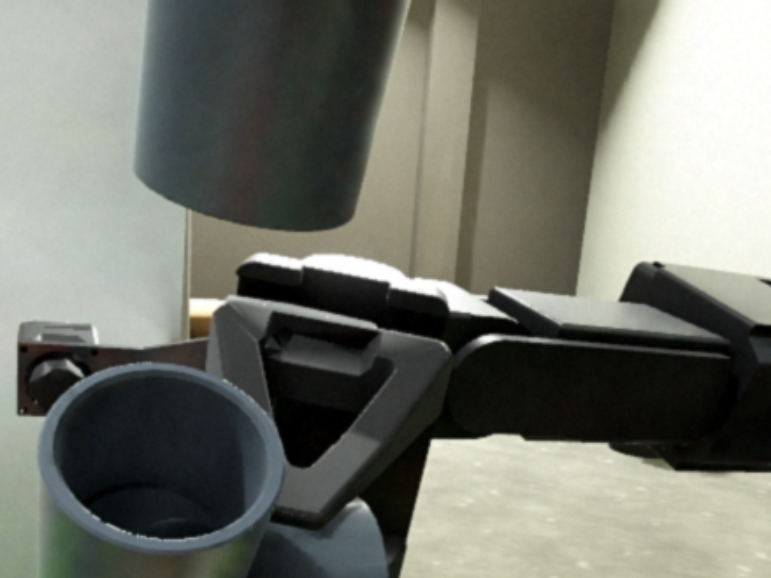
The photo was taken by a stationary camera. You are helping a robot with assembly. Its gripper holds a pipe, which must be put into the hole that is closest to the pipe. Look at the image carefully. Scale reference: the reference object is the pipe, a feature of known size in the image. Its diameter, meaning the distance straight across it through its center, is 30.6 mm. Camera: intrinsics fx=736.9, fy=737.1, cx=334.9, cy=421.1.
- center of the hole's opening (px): (168, 447)
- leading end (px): (246, 187)
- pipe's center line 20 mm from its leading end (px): (274, 27)
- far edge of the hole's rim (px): (185, 374)
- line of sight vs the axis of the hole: 39°
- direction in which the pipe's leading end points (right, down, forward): [-0.24, 0.81, 0.54]
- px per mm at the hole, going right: 6.5
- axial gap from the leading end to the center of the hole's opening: 37.3 mm
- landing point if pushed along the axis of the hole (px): (202, 374)
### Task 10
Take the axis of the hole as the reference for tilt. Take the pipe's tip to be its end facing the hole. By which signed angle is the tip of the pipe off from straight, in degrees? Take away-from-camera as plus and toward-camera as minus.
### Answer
-14°
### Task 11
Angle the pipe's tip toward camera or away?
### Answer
away
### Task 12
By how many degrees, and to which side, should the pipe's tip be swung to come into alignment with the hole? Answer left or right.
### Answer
3 degrees, left
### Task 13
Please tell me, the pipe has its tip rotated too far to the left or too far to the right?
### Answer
Too far to the right.
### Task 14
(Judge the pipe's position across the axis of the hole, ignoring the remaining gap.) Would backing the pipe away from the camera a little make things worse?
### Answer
Yes
